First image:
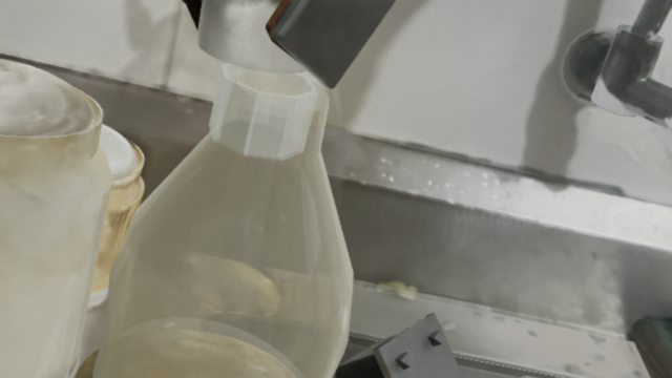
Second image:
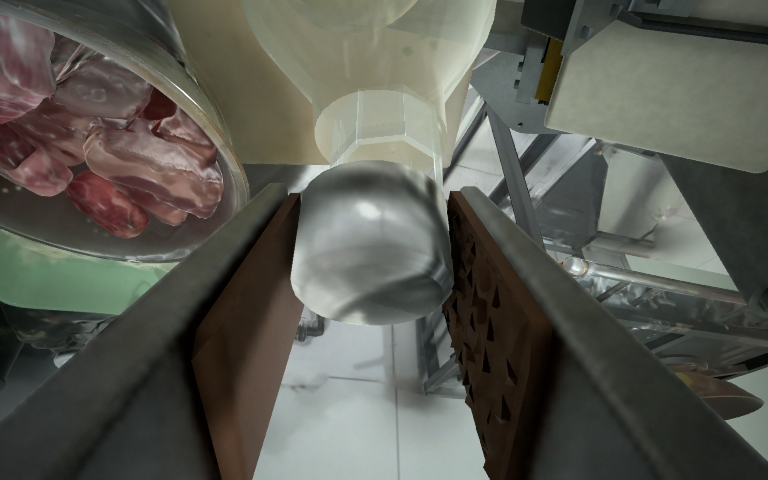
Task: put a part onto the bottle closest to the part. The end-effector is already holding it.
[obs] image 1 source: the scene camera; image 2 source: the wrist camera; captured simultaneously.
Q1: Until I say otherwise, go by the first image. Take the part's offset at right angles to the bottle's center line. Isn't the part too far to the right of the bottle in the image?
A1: No
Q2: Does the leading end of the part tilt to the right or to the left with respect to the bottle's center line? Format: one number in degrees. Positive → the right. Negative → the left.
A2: 3
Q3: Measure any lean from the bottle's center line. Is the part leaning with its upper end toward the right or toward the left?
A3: Its upper end is leaning toward the left.
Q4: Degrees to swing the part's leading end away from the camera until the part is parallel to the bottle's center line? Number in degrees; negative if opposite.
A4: -1
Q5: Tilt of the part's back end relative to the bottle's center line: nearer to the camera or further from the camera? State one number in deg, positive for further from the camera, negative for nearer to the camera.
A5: -1
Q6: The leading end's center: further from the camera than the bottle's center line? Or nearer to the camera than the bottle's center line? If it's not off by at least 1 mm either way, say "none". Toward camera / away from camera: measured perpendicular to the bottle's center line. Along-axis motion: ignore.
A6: none
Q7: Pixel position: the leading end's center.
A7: [258, 49]
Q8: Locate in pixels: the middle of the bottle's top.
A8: [269, 78]
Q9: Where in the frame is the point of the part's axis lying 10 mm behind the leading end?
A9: [265, 9]
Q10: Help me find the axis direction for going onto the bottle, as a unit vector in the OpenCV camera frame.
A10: [-0.24, 0.88, 0.40]
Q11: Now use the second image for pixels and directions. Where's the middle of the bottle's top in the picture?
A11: [388, 179]
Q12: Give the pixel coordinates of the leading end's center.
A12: [373, 210]
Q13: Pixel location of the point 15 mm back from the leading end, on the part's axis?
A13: [372, 274]
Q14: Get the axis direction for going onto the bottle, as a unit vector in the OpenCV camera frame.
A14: [-0.01, -0.81, 0.59]
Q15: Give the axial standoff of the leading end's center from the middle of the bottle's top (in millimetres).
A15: 6.4
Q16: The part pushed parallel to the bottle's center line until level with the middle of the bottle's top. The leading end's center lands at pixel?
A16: [373, 188]
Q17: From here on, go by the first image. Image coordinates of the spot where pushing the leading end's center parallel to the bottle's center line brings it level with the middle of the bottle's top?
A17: [253, 74]
